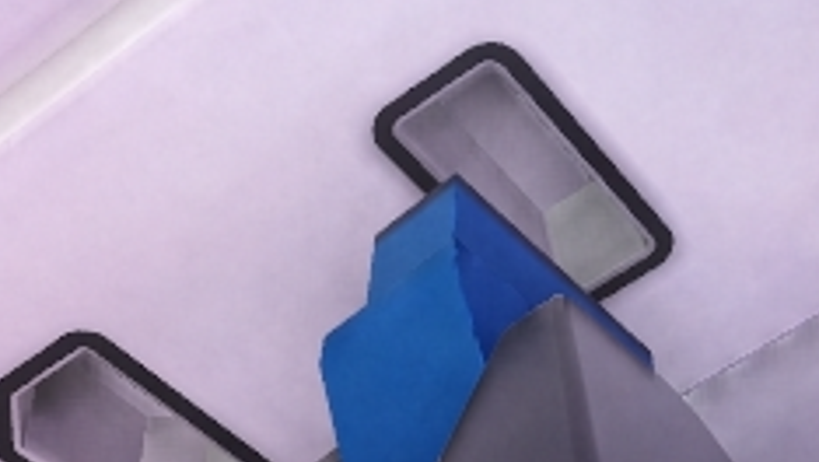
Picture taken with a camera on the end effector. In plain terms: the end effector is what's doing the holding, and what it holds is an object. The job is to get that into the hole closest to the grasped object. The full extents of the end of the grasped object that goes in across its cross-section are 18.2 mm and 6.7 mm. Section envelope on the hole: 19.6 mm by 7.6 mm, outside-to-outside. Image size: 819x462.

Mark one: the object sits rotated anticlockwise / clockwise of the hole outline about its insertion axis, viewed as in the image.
anticlockwise
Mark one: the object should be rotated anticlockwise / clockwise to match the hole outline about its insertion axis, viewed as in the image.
clockwise
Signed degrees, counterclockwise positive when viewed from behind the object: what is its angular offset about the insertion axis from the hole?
+6
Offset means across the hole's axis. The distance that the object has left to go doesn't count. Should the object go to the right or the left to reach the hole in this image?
The right
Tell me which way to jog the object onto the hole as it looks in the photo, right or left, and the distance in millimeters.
Right, 2.3 millimeters
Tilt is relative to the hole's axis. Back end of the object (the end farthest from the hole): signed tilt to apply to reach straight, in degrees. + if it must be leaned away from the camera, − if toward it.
4°
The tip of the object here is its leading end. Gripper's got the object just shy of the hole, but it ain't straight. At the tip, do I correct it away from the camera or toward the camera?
Toward
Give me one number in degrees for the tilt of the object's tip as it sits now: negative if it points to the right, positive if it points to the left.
-6°
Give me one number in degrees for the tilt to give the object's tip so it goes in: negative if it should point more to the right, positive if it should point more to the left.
+6°
